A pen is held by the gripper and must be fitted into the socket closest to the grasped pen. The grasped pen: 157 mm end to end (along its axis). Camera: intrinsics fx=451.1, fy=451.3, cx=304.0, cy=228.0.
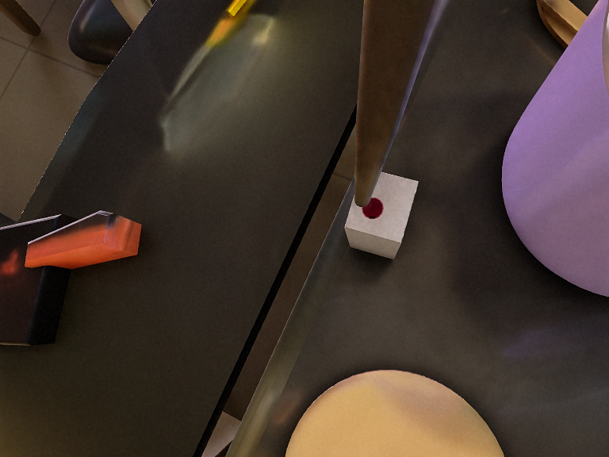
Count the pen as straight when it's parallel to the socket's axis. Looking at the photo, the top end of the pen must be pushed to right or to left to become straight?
left
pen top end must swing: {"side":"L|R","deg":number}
{"side":"L","deg":4}
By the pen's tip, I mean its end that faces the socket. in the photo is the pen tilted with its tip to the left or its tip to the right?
left
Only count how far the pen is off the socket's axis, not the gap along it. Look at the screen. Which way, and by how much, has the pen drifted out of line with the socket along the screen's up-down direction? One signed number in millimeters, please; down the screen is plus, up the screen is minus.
+3 mm
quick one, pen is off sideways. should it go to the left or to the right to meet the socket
to the right
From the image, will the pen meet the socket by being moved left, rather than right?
No
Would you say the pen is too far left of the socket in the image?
Yes
